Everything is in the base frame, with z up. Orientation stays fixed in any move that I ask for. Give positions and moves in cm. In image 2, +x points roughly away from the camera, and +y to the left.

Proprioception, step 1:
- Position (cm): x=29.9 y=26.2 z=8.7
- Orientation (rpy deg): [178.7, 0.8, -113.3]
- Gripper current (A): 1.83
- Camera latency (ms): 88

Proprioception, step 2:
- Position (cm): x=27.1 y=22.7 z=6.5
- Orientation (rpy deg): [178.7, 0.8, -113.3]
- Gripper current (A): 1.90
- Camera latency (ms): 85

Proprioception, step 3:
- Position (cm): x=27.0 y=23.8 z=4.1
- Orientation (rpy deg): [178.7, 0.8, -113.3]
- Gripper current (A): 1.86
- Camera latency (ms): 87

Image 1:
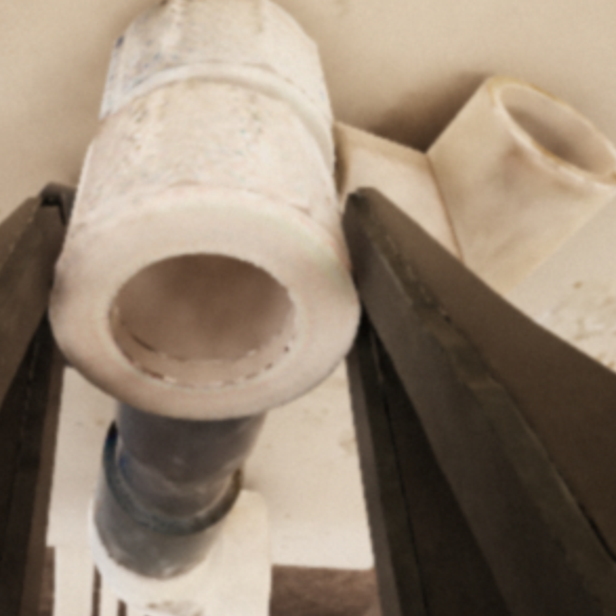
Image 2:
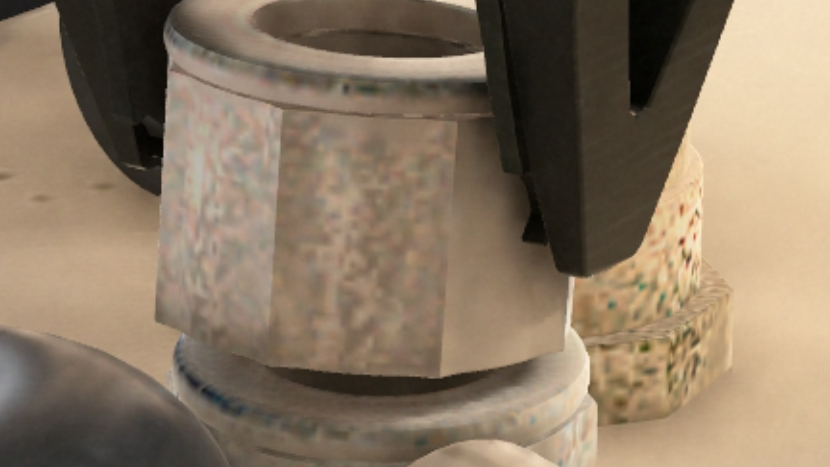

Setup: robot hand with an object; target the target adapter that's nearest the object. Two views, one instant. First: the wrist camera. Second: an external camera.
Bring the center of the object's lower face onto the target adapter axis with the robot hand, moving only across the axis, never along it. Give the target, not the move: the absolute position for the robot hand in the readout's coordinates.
x=27.0 y=23.6 z=4.1

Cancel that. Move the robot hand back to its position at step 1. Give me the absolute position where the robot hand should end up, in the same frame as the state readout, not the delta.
x=29.9 y=26.2 z=8.7
